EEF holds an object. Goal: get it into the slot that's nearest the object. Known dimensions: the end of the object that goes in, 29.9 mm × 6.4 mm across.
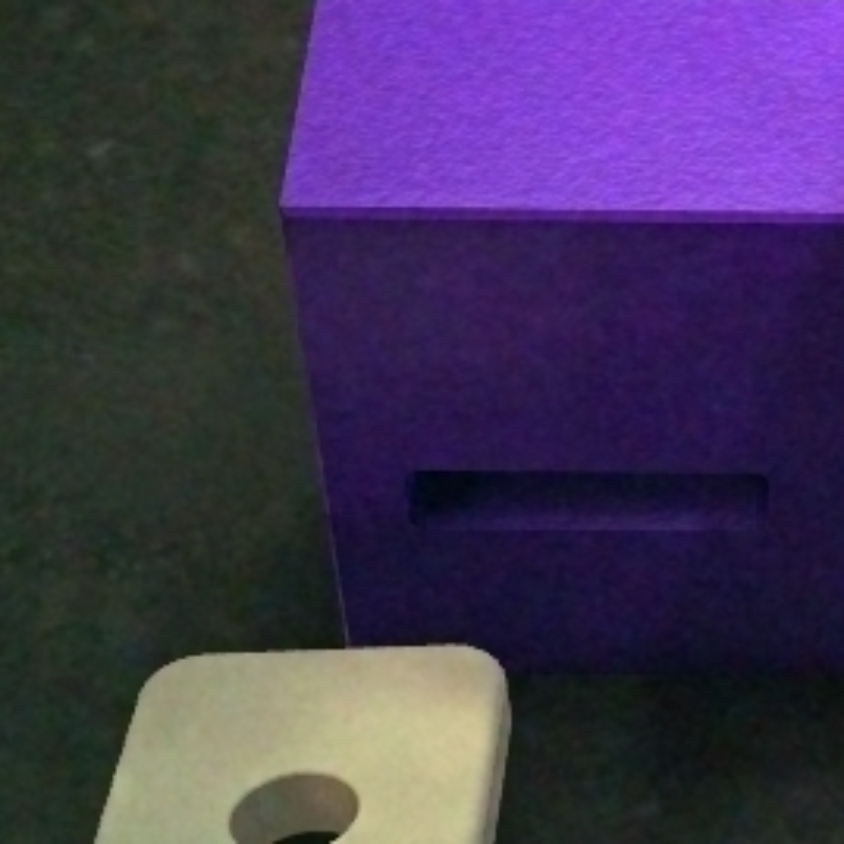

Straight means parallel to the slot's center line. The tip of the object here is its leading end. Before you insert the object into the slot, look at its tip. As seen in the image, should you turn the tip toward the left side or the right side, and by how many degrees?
The left side, 2 degrees

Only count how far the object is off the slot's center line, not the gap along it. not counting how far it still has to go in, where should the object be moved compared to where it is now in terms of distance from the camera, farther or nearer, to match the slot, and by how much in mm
nearer, 6 mm

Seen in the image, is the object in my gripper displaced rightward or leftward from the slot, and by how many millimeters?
Leftward, 20 mm

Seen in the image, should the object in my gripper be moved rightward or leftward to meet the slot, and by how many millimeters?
Rightward, 20 mm

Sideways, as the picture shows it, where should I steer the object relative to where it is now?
Further right

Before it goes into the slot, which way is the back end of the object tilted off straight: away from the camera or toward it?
The back end is tilted 14° toward the camera.

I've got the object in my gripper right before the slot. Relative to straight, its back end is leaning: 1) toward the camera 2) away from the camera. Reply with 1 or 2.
1

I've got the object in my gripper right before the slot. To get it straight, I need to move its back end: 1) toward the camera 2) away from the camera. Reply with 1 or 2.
2

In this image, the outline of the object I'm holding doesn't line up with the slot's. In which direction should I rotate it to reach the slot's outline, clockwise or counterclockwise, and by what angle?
Clockwise, 4°.

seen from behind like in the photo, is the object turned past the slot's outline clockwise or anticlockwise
anticlockwise
